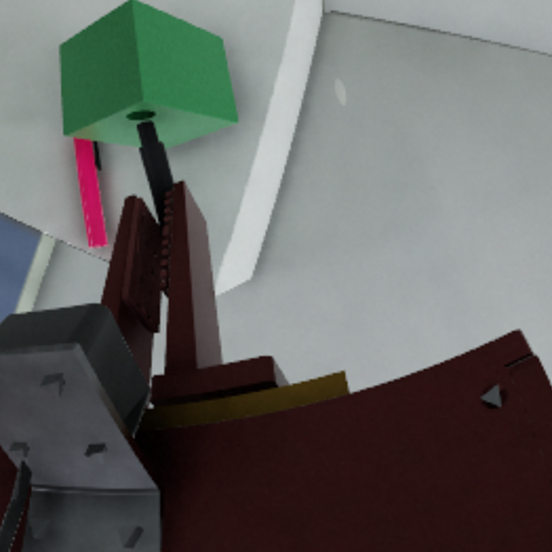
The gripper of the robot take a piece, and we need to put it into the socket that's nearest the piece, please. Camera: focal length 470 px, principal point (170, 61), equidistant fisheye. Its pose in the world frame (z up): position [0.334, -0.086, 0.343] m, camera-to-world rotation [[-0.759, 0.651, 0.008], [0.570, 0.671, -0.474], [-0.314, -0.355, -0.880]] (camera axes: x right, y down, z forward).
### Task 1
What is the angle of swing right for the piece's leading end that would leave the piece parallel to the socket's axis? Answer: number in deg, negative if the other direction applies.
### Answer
8
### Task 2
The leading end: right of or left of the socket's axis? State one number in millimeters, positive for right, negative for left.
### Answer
1.2
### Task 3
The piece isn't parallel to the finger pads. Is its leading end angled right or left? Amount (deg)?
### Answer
2° left
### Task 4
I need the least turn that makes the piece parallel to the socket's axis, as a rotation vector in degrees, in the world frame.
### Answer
[1, -1, -8]
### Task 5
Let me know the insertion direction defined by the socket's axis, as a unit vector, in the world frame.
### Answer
[-0.48, -0.87, 0.00]
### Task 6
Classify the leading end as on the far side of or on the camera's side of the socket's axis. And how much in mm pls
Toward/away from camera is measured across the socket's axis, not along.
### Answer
Can't tell exactly from this view: probably between 2.0 mm to the camera's side and 9.0 mm to the far side. I'd look again from closer, or from another side.
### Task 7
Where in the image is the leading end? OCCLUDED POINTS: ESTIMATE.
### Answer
(145, 124)
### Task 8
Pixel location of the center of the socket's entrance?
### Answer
(140, 115)
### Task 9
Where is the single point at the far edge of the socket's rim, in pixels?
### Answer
(141, 120)
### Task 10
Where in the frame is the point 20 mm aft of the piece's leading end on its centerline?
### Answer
(158, 174)
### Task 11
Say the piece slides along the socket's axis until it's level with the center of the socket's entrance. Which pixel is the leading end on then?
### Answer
(144, 116)
